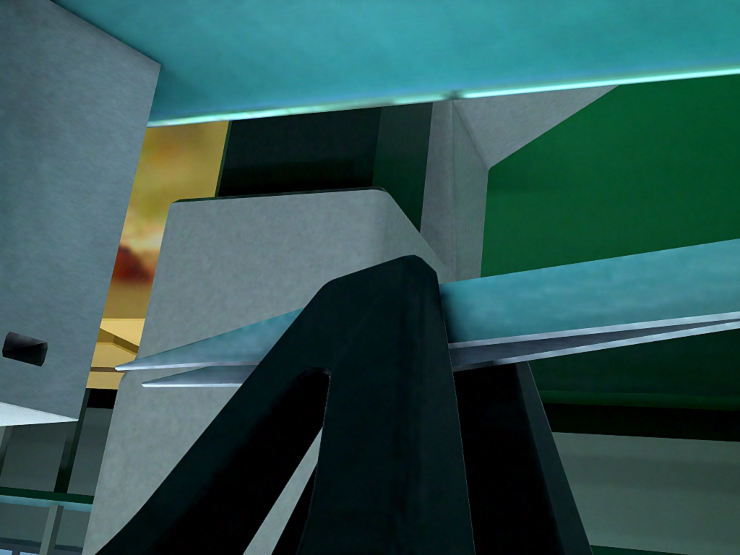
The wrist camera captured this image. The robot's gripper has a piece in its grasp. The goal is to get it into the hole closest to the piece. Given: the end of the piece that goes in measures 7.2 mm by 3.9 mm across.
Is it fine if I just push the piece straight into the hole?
Not yet. Twist the piece 15.6° counterclockwise, as seen from its tail end. Shift the piece 7.4 mm up in the image. Then slide it straight in.
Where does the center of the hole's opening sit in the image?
(25, 349)
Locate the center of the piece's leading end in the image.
(130, 376)
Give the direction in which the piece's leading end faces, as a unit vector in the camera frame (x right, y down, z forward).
[-0.72, 0.16, 0.67]
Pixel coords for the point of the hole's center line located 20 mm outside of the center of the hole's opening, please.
(79, 338)
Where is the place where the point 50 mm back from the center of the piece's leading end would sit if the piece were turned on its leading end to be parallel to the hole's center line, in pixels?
(364, 346)
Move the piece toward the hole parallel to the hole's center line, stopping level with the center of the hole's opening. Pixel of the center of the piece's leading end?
(31, 389)
